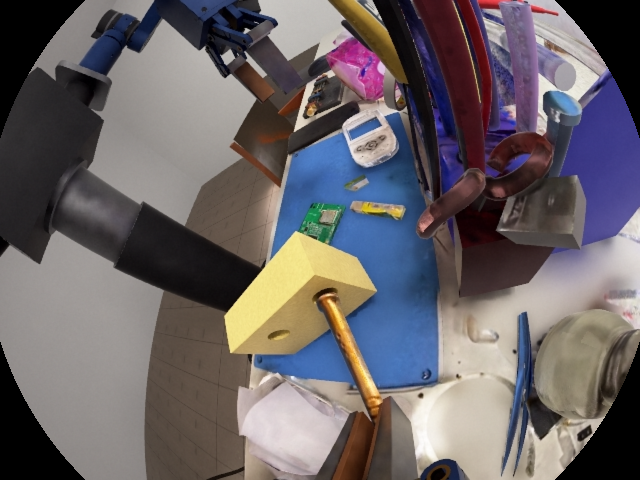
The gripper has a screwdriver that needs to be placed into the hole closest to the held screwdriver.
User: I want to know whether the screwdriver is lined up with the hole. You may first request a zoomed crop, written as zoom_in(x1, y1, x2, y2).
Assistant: zoom_in(280, 250, 400, 370)
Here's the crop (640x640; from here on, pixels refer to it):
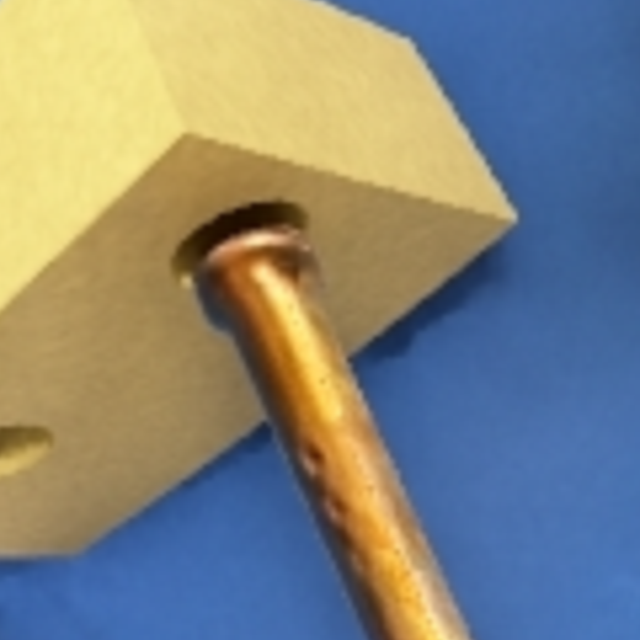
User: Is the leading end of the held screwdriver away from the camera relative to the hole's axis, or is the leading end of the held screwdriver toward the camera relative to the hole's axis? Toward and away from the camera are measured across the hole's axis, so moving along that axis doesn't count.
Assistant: Toward
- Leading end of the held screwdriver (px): (247, 255)
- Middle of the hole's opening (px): (240, 246)
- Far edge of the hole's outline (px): (254, 276)
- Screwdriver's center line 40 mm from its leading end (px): (379, 553)
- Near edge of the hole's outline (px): (224, 211)
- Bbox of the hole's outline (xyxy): [169, 200, 309, 287]
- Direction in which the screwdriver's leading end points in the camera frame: [-0.33, -0.65, 0.68]
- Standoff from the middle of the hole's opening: 5 mm
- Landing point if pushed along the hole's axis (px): (231, 220)
